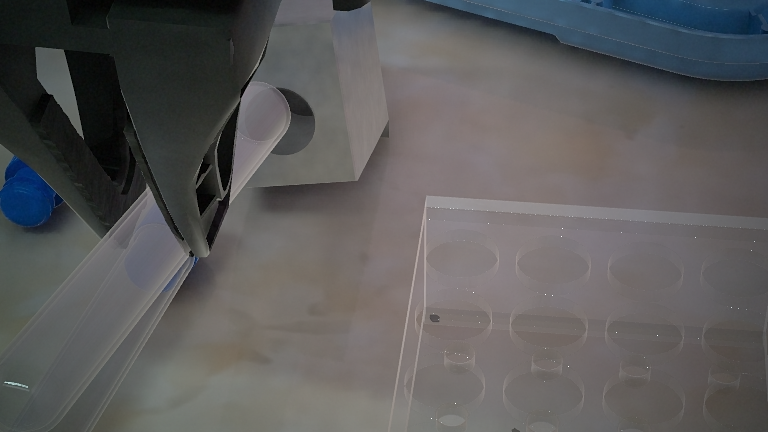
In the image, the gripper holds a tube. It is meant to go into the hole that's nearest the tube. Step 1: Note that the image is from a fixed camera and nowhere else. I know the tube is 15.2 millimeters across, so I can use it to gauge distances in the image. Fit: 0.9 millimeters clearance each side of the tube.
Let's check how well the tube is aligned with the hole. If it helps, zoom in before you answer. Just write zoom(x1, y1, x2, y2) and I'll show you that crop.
zoom(190, 0, 370, 180)
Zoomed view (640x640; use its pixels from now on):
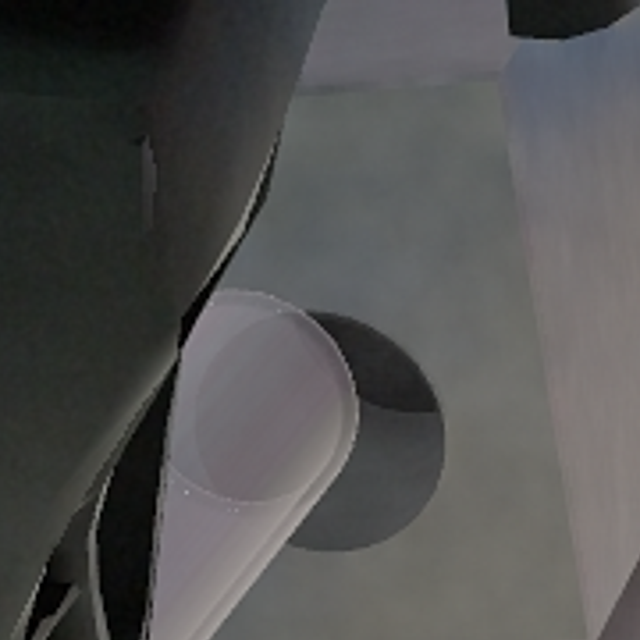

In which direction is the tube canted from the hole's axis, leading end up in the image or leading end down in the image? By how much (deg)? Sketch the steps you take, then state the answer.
Leading end at (243,402)
10 mm back along its center line: (202,451)
If it were straight, that would be at (204,459)
The difference has a component of 8.0 px up in the image
At about 14.83 px/mm, that's 8.0 / 14.83 = 0.5 mm
Its rear end leans asin(0.5 / 10) = 3° that way, so its leading end points down in the image
So: 3° down

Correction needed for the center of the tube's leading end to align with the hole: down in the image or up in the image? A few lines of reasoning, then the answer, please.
Leading end at (243,402), hole at (319,432)
Gap along the axis ≈ 7.9 mm
Pushed straight in, it lands at (273,359)
Its miss has a component of 70.5 px up in the image
Scale that way ≈ 14.3 px/mm
Offset = 70.5 / 14.3 = 4.9 mm
So: down

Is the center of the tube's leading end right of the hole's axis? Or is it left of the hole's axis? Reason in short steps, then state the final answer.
Leading end at (243,402), hole at (319,432)
Gap along the axis ≈ 7.9 mm
Pushed straight in, it lands at (273,359)
Its miss has a component of 44.2 px left
Scale that way ≈ 14.92 px/mm
Offset = 44.2 / 14.92 = 3.0 mm
So: left
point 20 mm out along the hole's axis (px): (244,548)
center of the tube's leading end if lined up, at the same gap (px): (290,477)
